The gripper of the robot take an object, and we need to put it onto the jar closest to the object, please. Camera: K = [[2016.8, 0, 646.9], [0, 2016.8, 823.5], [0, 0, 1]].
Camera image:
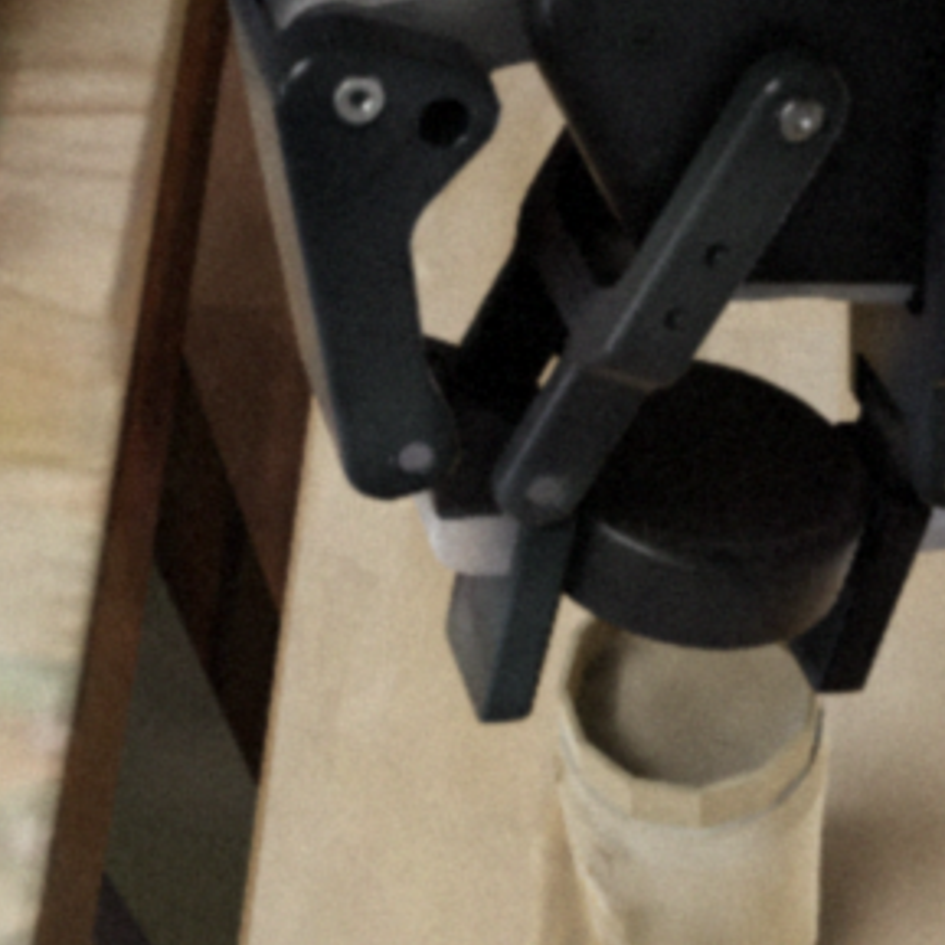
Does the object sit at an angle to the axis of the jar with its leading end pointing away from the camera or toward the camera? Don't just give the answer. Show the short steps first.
Leading end at (680, 538)
10 mm back along its center line: (696, 483)
If it were straight, that would be at (679, 497)
The difference has a component of 17.0 px away from the camera
At about 5.8 px/mm, that's 17.0 / 5.8 = 2.9 mm
Its tail end leans asin(2.9 / 10) = 17° that way, so its leading end points toward the camera
Final answer: Toward

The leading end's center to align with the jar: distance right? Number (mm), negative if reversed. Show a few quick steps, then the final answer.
Leading end at (680, 538), jar at (689, 679)
Gap along the axis ≈ 39.1 mm
Pushed straight on, it lands at (685, 677)
Its miss has a component of 3.7 px left
Scale that way ≈ 6.17 px/mm
Offset = 3.7 / 6.17 = 0.6 mm
Final answer: 0.6

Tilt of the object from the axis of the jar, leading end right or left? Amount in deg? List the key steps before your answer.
Leading end at (680, 538)
10 mm back along its center line: (696, 483)
If it were straight, that would be at (679, 497)
The difference has a component of 17.5 px right
At about 7.09 px/mm, that's 17.5 / 7.09 = 2.5 mm
Its tail end leans asin(2.5 / 10) = 14° that way, so its leading end points left
Final answer: Left, 14°

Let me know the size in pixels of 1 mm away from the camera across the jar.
5.3

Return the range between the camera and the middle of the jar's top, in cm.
32.8 cm

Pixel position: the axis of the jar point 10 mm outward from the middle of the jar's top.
(688, 646)
